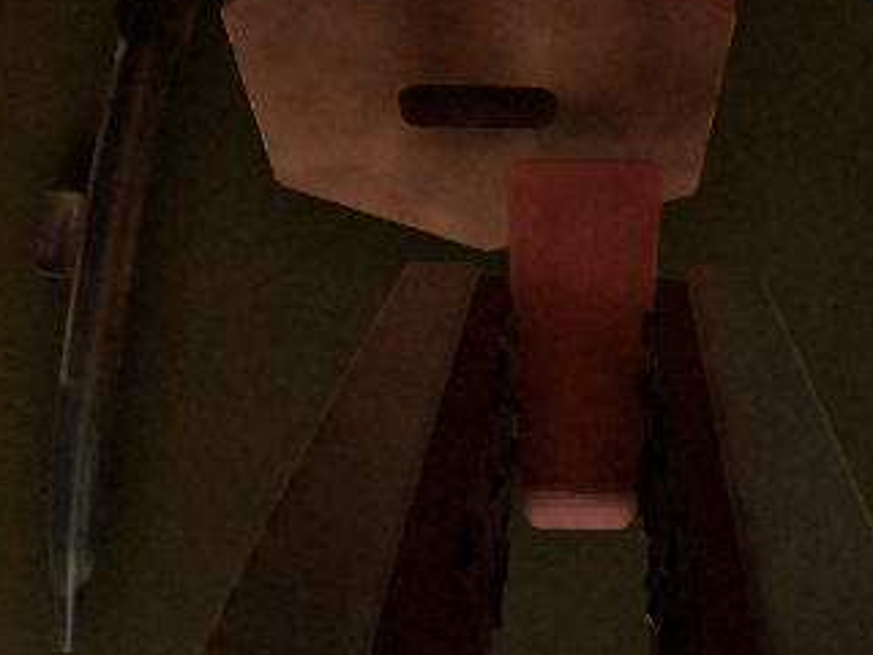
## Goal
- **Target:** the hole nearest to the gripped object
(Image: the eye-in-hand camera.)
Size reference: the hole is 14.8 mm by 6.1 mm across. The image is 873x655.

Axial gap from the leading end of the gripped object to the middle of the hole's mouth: 7.8 mm
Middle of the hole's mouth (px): [477, 107]
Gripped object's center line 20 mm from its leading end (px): [582, 354]

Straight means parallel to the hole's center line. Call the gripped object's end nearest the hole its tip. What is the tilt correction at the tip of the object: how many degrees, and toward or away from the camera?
9° toward the camera

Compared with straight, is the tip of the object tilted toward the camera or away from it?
The tip is tilted 9° away from the camera.
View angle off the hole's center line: 49°
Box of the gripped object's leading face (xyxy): [507, 151, 663, 192]
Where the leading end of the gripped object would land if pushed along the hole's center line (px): [587, 106]
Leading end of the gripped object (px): [585, 172]

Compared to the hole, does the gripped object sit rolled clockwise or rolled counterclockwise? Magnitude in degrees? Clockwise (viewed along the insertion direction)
2° counterclockwise

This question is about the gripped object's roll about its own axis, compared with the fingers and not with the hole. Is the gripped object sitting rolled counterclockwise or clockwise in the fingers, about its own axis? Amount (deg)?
0°

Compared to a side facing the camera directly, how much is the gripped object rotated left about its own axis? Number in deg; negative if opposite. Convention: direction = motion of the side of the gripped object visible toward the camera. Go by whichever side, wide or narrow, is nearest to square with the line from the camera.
1
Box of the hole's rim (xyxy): [398, 85, 557, 129]
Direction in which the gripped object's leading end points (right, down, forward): [-0.01, -0.86, 0.51]
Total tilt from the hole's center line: 9°
